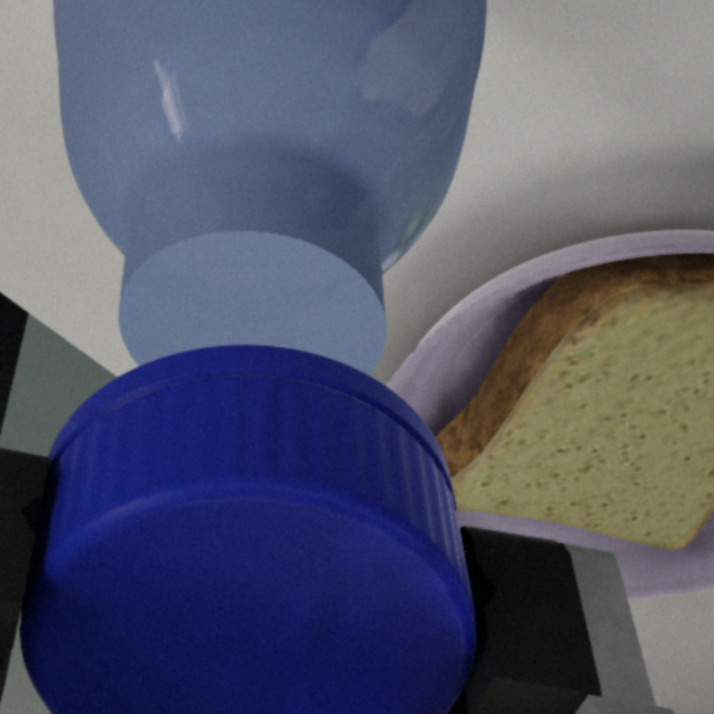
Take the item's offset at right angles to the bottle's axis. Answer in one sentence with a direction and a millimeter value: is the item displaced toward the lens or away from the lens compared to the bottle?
It is displaced 14 mm toward the lens.

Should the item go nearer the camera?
No

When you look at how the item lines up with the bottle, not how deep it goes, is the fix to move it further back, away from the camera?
Yes

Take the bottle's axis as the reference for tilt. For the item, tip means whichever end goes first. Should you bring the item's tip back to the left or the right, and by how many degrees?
The right, 2°

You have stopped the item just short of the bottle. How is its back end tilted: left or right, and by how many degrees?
Right, 2°

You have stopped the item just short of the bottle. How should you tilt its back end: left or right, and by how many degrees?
Left, 2°

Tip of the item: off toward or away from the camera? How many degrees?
Away, 12°

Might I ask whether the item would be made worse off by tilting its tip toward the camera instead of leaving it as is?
No
